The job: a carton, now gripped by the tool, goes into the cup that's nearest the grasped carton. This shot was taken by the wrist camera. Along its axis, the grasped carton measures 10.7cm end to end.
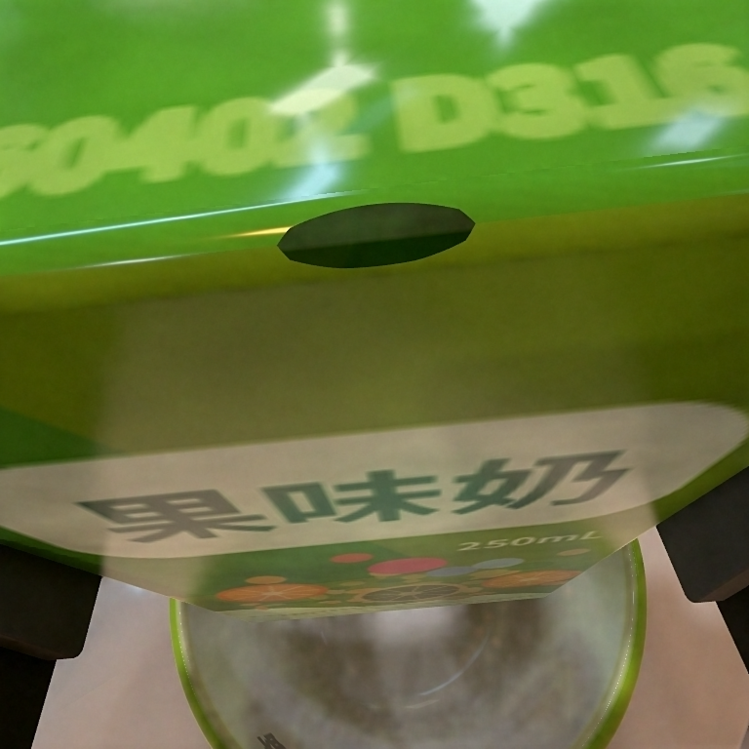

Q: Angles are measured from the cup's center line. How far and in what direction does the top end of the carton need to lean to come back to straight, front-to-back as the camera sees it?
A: 5° away from the camera

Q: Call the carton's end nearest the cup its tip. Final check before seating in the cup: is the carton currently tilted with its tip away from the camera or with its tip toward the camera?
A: It is tilted with its tip 5° away from the camera.

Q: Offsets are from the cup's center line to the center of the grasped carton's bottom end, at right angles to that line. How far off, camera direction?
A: 4.6 mm too far from the camera.

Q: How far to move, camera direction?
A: 4.6 mm toward the camera.
